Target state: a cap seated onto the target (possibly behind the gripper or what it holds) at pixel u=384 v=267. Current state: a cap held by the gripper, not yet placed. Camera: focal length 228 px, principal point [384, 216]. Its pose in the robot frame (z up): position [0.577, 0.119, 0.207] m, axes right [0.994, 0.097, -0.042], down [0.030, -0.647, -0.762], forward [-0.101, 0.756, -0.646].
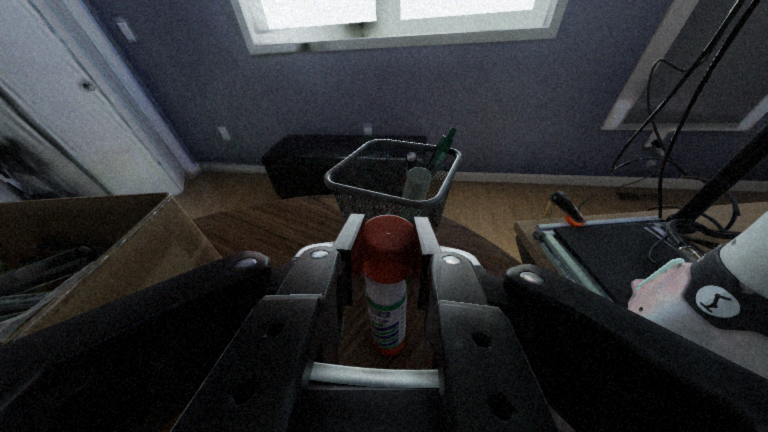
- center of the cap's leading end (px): [387, 262]
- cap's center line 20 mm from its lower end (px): [388, 234]
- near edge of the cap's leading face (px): [388, 284]
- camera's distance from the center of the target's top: 13.1 cm
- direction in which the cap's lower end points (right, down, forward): [-0.02, 0.76, 0.65]
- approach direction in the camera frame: [0.04, 0.76, 0.65]
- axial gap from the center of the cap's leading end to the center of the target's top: 12.2 mm
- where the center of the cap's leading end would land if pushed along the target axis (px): [388, 276]
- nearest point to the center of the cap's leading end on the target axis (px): [383, 253]
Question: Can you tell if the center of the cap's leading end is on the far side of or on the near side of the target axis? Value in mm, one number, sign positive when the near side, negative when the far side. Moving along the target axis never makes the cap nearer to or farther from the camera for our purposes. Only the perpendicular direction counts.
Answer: +5.7
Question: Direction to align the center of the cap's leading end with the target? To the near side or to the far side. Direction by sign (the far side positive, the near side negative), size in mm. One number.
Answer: +5.7
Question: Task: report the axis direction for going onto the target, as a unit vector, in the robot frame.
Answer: [0.00, 0.00, -1.00]
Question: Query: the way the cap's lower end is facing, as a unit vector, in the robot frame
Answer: [-0.06, -0.01, -1.00]
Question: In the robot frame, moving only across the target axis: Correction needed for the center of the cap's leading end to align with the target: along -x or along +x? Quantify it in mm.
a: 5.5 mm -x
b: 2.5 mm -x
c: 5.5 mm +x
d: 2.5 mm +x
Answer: b
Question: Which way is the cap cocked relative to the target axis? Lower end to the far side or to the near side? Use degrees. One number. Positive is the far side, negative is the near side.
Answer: +0.1
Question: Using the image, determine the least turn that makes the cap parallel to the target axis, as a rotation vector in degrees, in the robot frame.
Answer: [0, -3, 0]
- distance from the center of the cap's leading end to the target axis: 5.9 mm
